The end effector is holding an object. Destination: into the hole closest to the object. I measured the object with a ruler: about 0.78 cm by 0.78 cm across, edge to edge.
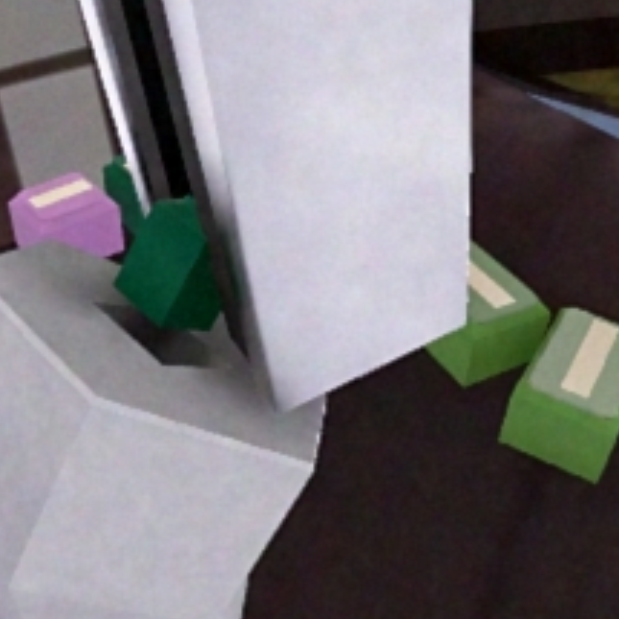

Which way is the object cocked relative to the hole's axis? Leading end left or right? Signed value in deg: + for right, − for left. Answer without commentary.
0
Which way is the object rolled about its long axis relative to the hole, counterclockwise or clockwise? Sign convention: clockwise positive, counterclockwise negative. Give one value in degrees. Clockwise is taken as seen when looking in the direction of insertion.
0
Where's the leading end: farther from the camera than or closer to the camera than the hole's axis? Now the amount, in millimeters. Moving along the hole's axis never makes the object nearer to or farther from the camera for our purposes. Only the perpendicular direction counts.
Farther, 3.7 mm
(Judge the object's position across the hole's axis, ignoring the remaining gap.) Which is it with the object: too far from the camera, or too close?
Too far from the camera, 3.7 mm.
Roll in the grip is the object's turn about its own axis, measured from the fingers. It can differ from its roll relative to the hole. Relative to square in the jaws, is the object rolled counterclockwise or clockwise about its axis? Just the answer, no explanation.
Counterclockwise
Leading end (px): [161, 308]
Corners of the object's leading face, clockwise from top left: [111, 285], [162, 292], [209, 331], [160, 327]
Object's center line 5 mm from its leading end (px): [183, 265]
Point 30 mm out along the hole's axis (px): [320, 59]
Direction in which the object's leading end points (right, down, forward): [-0.50, 0.81, 0.30]
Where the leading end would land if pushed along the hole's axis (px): [155, 318]
